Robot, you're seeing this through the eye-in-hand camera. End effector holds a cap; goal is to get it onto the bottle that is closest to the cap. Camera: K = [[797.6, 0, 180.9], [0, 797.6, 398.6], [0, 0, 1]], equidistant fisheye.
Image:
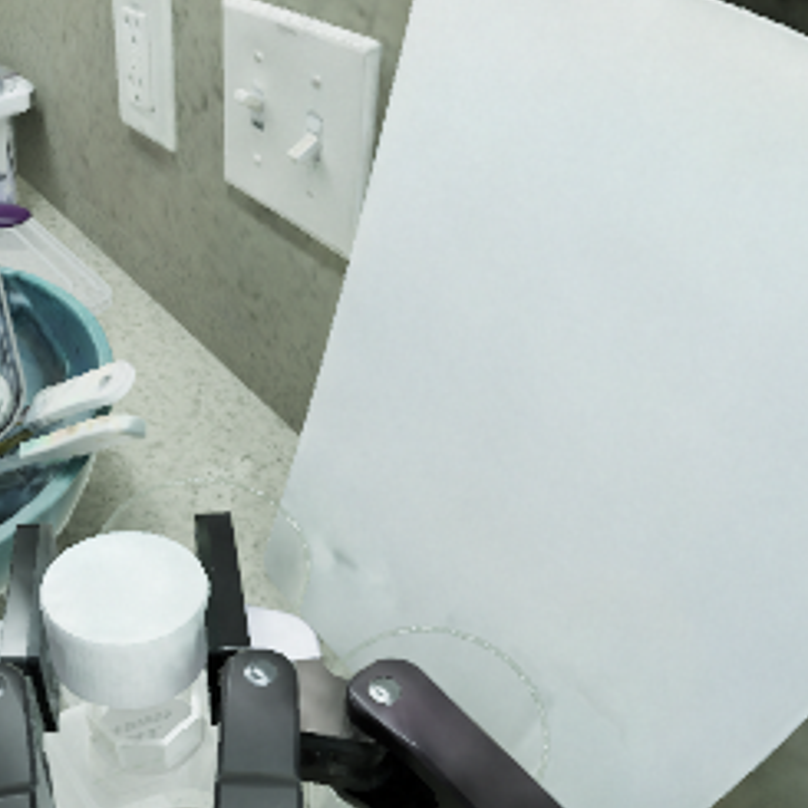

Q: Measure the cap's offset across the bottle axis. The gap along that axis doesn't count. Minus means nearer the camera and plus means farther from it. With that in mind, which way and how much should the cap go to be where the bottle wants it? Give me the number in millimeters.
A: -2 mm
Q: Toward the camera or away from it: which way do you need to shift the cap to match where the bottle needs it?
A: Toward
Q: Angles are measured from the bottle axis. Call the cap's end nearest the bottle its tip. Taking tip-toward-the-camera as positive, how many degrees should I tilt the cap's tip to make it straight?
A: -12 degrees
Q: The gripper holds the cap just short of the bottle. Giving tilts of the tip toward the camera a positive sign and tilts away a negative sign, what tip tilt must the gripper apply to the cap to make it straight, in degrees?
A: -12°
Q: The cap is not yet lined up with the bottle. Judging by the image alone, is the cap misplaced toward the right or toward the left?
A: Toward the left
